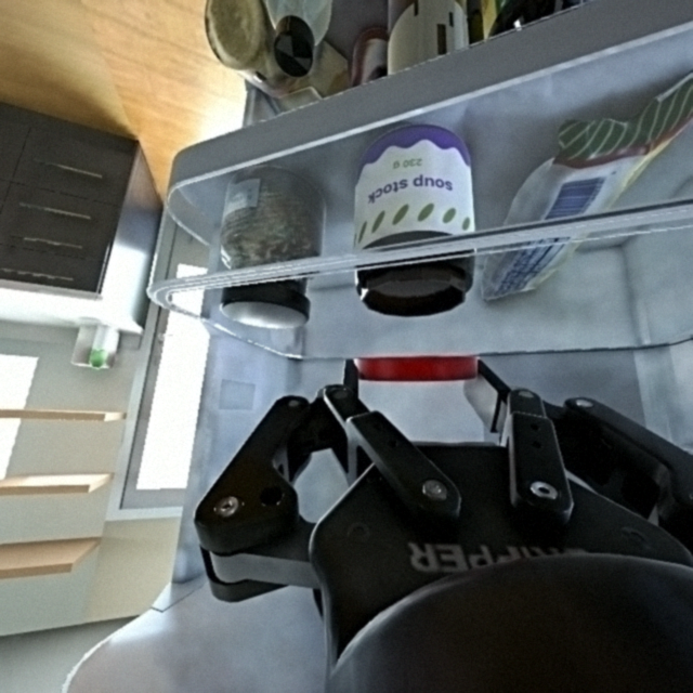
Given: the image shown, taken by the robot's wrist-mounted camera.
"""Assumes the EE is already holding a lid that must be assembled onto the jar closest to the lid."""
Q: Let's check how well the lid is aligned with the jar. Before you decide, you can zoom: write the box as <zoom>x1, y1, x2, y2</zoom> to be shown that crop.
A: <zoom>330, 220, 510, 400</zoom>
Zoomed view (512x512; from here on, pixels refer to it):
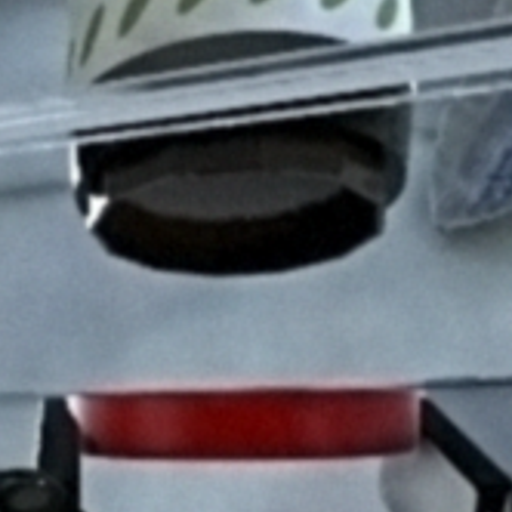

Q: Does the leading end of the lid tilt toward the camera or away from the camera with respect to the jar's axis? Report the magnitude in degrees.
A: 10.1 degrees toward

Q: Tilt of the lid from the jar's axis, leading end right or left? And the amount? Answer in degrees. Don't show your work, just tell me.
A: 2.0 degrees left

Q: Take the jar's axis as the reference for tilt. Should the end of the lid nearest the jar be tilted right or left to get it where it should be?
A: right

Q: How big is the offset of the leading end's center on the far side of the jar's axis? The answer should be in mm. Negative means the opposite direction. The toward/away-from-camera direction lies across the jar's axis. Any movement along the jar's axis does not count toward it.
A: +0.3
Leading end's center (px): [235, 392]
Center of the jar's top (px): [233, 232]
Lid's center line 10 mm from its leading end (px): [236, 445]
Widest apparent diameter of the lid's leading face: 351 px
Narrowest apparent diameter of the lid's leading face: 4 px
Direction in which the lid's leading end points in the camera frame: [-0.02, -1.00, 0.05]
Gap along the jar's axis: 32.4 mm
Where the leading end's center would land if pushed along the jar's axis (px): [236, 232]
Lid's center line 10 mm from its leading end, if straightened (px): [234, 445]
